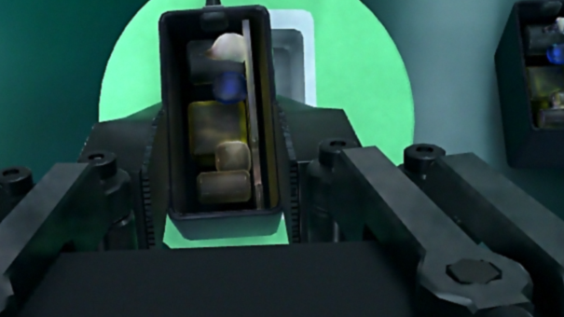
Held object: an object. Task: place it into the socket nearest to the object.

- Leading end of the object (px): (224, 148)
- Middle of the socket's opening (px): (259, 112)
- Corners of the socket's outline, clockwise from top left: (211, 28), (303, 29), (308, 198), (213, 199)
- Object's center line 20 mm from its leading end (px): (222, 130)
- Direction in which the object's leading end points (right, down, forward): [0.04, 0.27, 0.96]
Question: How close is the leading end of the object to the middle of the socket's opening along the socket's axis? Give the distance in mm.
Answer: Hard to tell when looking along the axis: probably 7 to 30 mm. A look from the side would help.
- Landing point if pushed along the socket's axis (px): (220, 154)
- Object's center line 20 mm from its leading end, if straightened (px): (231, 140)
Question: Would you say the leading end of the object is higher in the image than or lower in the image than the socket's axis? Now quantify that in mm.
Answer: 13 mm lower
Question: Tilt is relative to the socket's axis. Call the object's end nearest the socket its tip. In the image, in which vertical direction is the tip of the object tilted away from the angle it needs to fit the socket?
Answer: Down
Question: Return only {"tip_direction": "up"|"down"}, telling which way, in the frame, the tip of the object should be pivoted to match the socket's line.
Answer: {"tip_direction": "up"}
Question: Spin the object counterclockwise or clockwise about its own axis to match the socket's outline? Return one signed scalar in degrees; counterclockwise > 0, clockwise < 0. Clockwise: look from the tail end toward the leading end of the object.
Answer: -3
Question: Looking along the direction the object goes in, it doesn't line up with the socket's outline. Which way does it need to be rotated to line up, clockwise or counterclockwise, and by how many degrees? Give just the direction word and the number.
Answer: clockwise 3
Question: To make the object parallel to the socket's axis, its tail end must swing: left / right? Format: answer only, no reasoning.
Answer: Right
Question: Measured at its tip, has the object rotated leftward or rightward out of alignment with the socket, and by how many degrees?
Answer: Rightward, 6°
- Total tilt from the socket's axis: 10 deg
